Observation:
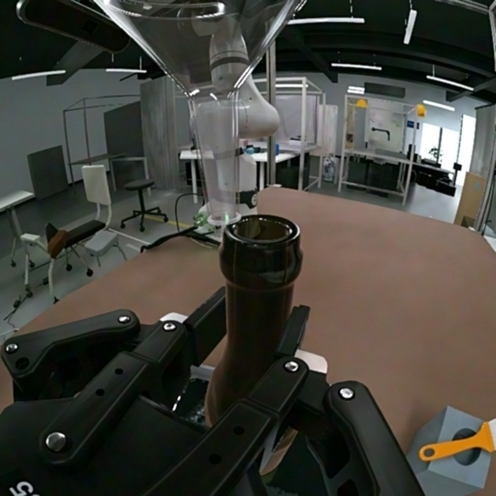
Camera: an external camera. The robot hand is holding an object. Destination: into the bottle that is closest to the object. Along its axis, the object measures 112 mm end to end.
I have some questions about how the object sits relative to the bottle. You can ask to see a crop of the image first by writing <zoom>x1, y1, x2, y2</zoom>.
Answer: <zoom>130, 100, 320, 290</zoom>
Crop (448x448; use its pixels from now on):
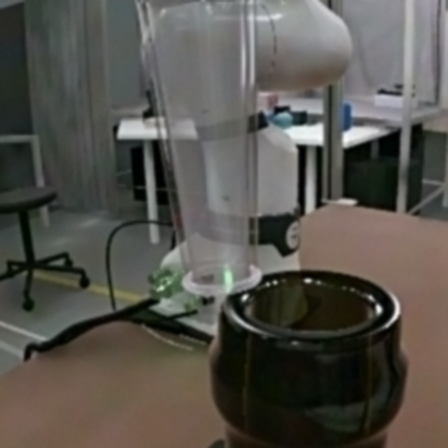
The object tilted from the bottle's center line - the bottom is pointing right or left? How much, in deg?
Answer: Right, 4°
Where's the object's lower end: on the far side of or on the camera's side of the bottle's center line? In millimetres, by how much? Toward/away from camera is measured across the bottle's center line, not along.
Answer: Camera's side, 0.6 mm
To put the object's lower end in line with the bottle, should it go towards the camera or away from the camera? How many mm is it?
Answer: Away, 0.6 mm
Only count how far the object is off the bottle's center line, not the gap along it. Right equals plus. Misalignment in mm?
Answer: -13.7 mm
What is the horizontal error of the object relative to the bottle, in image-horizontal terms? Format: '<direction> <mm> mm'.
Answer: left 13.7 mm
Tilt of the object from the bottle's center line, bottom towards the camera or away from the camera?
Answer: Towards
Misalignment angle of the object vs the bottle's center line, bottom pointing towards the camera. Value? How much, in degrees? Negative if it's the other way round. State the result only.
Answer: 3
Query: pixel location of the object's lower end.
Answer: (222, 283)
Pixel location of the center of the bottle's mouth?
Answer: (310, 301)
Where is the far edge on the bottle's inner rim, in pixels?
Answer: (306, 278)
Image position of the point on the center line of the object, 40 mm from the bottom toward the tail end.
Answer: (196, 16)
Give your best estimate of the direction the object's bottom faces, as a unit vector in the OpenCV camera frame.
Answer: [0.07, 0.90, 0.44]
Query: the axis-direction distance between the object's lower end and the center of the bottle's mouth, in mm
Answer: 3.6 mm
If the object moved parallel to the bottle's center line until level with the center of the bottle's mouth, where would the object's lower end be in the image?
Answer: (223, 304)
